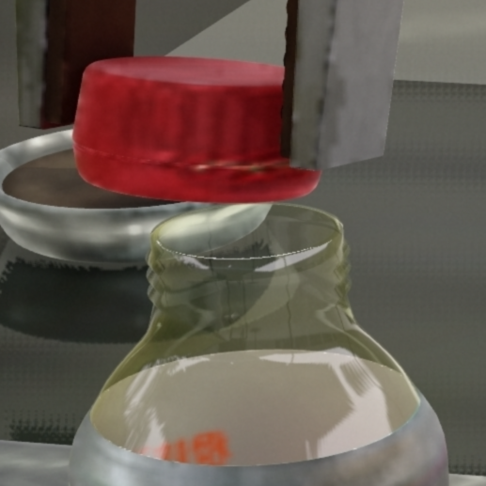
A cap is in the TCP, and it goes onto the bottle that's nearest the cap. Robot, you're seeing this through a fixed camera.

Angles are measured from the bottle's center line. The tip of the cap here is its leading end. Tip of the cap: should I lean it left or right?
Right.

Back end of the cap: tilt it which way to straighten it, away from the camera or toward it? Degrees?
Toward the camera, 8°

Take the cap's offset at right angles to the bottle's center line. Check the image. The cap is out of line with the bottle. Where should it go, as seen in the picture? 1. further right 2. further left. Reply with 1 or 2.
1

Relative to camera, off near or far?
Far

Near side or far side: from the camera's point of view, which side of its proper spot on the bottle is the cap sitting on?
Far side

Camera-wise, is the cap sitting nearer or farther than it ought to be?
farther
